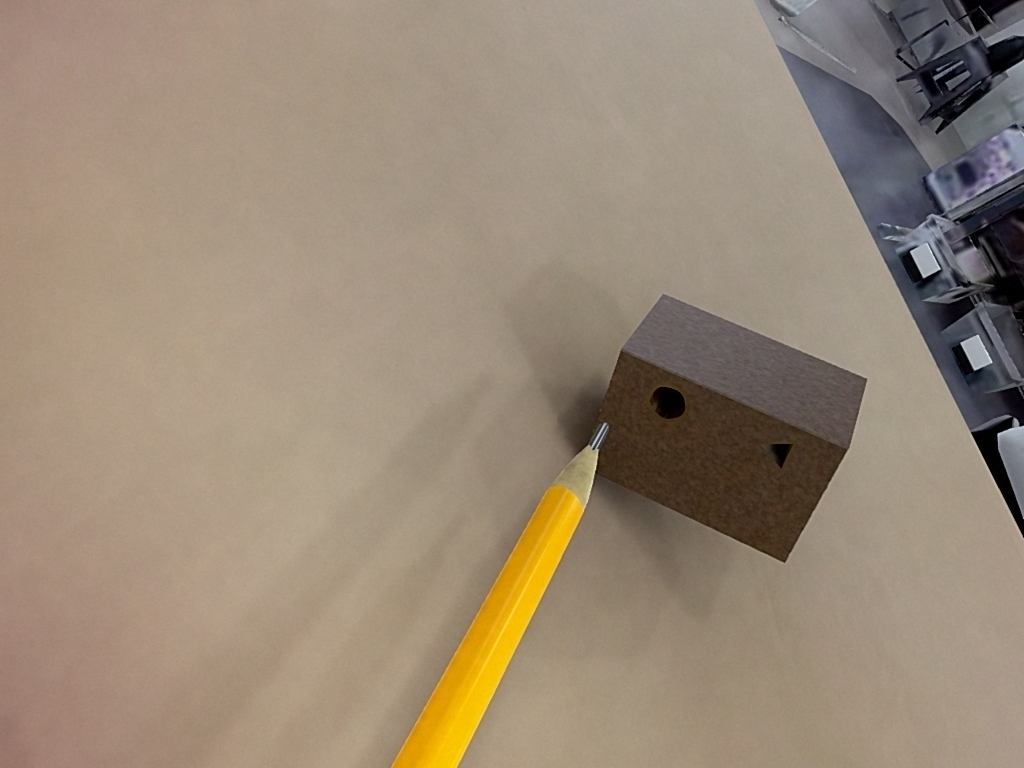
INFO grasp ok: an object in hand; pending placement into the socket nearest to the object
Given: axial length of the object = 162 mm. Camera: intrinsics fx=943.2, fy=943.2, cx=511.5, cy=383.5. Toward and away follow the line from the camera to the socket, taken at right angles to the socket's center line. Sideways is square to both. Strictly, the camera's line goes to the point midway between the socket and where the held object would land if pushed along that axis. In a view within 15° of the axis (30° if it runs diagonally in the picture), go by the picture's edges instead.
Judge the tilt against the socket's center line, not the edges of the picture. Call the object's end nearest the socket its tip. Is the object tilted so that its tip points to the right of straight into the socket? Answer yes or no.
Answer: no
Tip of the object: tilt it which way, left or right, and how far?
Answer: 4° to the right
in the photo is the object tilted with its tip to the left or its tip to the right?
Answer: left
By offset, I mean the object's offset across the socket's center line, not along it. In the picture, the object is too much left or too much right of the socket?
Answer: Too much left
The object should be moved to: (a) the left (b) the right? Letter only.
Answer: b
